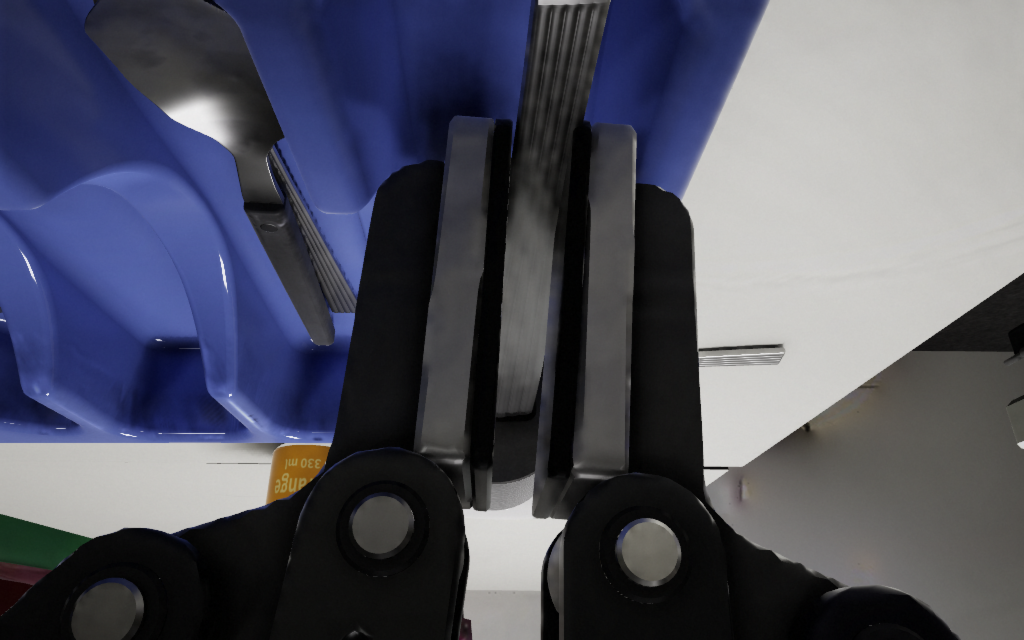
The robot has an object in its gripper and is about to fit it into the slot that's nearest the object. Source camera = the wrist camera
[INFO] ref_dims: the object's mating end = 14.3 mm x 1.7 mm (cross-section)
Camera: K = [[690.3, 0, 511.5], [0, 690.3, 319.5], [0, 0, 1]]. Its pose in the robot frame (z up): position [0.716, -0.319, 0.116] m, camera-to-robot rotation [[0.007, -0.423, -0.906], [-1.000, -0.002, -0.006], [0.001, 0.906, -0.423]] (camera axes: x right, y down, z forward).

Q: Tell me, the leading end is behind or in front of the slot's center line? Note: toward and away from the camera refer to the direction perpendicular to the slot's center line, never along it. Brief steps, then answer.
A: Leading end at (501, 415), slot at (495, 408)
Gap along the axis ≈ 1.2 mm
Pushed straight in, it lands at (501, 416)
Its miss has a component of 8.4 px toward the viewer
Scale that way ≈ 4.11 px/mm
Offset = 8.4 / 4.11 = 2.0 mm
=> in front
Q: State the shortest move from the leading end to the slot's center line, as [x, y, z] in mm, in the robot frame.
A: [0.0, 1.3, -2.1]
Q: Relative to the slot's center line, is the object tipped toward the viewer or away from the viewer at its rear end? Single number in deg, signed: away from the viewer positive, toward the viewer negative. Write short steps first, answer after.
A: If it were straight, the object would be seen about 17° from end-on
It's seen about 18° from end-on
Its rear end leans 18 - 17 = 1° away from the viewer, so its leading end points toward the viewer
=> +1
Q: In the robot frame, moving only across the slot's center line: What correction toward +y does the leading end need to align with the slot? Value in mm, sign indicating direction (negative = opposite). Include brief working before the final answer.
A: Move to the right ≈ -1.4 mm, along [-0.03, -1.00, 0.06]
Move away from the viewer ≈ 2.0 mm, along [0.00, -0.06, -1.00]
y: -1.4 × -1.0 + 2.0 × -0.06 = 1.3 mm
=> +1.3
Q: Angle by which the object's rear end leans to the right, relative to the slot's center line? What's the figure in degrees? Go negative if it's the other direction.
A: +1
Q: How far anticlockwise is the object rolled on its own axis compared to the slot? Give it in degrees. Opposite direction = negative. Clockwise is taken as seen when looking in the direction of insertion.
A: +7
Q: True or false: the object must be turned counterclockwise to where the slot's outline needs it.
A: False
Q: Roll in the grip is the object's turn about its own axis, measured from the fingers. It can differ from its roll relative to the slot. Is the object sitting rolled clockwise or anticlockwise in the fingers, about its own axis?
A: anticlockwise
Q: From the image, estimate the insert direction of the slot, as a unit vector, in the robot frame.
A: [-1.00, 0.03, 0.00]
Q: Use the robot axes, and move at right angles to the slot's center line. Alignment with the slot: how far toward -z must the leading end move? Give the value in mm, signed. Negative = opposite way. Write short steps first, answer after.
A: Move to the right ≈ -1.4 mm, along [-0.03, -1.00, 0.06]
Move away from the viewer ≈ 2.0 mm, along [0.00, -0.06, -1.00]
z: -1.4 × 0.06 + 2.0 × -1.0 = -2.1 mm
=> +2.1
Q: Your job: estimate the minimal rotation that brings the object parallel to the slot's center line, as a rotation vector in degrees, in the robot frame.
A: [0, -1, 1]
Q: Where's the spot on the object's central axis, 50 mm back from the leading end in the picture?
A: (515, 321)
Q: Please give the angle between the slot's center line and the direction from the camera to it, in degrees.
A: 18°
